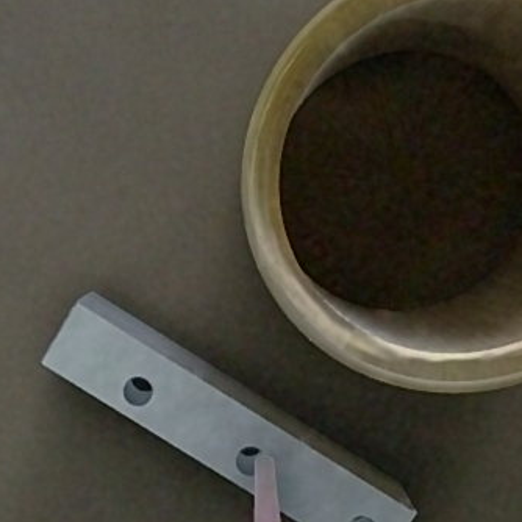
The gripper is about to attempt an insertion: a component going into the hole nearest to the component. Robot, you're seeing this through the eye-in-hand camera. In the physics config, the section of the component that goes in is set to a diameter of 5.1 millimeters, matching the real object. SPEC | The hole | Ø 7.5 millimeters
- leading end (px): (264, 461)
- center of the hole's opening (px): (250, 461)
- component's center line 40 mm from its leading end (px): (266, 505)
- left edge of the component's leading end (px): (255, 461)
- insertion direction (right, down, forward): [0.05, -0.19, 0.98]
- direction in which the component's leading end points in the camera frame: [0.05, -0.26, 0.96]
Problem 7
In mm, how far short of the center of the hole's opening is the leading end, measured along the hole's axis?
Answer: Unclear from nearly end-on: probably 0 to 34 mm. A side view would help.
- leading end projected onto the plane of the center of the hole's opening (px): (264, 461)
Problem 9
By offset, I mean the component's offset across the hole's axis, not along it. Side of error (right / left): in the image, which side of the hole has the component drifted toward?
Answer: Right
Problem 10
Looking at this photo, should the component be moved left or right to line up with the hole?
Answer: It should be moved left.
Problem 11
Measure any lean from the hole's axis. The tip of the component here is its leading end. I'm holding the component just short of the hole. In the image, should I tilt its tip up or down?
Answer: Down
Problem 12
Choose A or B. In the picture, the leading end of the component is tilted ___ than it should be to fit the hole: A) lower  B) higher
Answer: B
